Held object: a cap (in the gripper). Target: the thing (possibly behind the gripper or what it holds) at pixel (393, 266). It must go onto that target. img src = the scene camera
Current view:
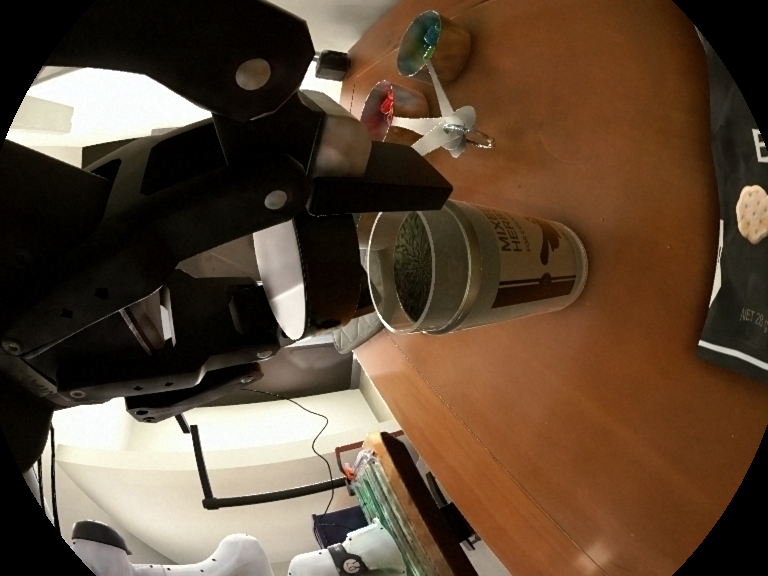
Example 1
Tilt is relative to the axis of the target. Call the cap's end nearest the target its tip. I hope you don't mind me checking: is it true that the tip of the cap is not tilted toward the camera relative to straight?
Yes
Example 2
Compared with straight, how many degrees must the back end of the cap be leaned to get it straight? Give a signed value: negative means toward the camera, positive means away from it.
+11°
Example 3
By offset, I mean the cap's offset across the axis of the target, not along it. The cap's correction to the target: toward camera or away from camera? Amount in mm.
Toward camera, 2.3 mm.
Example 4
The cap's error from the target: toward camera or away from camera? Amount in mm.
Away from camera, 2.3 mm.
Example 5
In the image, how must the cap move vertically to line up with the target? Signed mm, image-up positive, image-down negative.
-5.2 mm
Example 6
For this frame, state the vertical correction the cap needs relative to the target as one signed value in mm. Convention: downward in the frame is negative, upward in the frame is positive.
-5.2 mm
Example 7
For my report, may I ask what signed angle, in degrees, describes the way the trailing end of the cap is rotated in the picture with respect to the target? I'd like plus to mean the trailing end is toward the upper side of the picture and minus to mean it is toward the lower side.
-10°
